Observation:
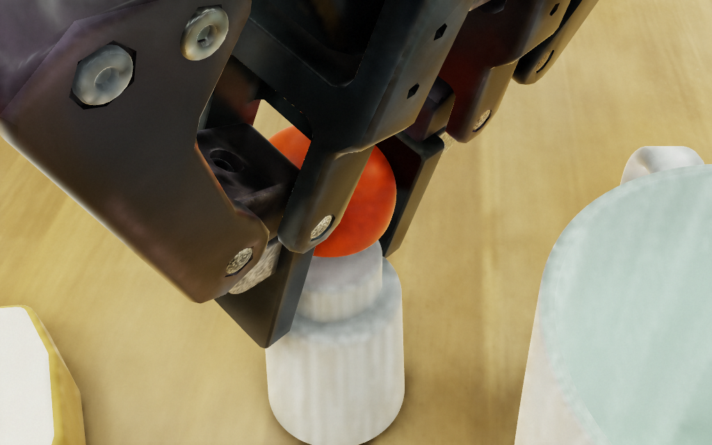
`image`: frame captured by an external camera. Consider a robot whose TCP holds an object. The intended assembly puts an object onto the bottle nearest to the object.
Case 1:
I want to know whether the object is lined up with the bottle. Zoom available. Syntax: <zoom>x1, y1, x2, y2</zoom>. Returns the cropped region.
<zoom>180, 50, 450, 320</zoom>
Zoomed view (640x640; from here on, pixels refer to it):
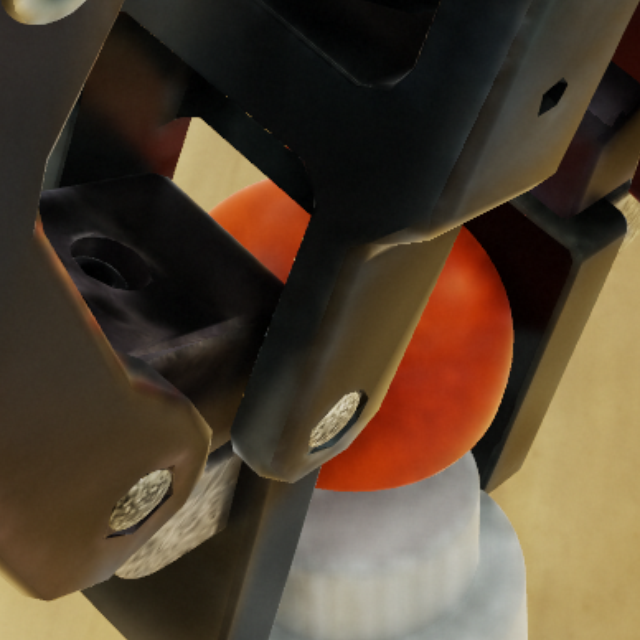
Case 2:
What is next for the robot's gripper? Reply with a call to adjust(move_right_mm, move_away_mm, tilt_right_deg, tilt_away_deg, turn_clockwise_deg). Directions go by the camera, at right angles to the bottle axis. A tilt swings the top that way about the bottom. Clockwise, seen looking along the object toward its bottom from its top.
adjust(1.5, -3.6, -13, 8, 0)
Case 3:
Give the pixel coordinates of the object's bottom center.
(331, 351)
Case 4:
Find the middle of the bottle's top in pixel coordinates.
(355, 477)
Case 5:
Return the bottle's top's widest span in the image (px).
251
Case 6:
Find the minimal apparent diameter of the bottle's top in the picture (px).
180
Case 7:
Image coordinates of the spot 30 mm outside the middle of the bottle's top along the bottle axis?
(341, 204)
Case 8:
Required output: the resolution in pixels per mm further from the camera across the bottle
8.2
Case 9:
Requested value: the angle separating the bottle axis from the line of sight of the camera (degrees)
44
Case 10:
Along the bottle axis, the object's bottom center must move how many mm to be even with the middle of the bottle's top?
12 mm
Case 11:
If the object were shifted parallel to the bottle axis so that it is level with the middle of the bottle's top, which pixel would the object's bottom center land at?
(337, 449)
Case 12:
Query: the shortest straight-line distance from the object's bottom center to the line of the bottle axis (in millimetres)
4
